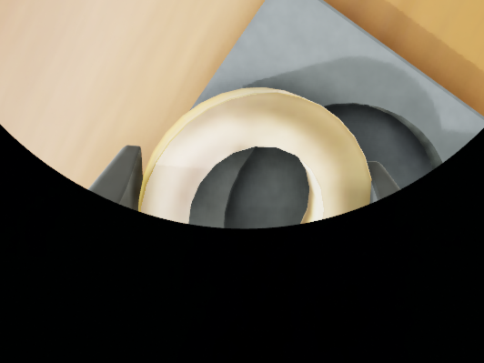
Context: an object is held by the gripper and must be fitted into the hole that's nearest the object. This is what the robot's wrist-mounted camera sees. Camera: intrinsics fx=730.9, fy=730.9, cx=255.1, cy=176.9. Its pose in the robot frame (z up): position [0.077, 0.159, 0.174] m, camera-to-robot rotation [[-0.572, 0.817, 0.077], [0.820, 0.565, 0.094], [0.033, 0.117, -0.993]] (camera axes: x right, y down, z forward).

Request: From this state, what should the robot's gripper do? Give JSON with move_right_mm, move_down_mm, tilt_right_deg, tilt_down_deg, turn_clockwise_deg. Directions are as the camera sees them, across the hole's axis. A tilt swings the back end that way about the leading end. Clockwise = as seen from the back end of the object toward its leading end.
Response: {"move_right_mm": 20.0, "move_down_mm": 5.7, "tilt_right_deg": 0, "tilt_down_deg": -2, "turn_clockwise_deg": 0}

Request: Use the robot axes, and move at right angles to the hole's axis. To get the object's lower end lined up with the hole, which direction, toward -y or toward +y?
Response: +y

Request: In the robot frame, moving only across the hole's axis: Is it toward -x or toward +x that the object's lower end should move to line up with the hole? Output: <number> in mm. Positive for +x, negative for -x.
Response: -7

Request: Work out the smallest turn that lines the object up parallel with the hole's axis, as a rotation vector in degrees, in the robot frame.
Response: [1, -2, 0]

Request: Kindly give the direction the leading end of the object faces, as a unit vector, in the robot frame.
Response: [-0.03, -0.01, -1.00]

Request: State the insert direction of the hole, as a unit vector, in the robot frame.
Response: [0.00, 0.00, -1.00]

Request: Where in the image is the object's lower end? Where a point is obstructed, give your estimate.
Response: (246, 198)

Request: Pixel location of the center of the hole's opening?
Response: (337, 218)

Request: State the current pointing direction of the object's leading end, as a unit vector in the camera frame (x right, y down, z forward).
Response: [-0.03, -0.15, 0.99]

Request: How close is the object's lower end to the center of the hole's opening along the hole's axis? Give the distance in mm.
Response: Unclear from nearly end-on: roughly 1 to 18 mm. A side view would settle it.

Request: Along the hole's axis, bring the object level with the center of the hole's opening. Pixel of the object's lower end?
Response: (245, 192)

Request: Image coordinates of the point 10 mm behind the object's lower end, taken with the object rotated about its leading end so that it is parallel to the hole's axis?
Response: (247, 206)
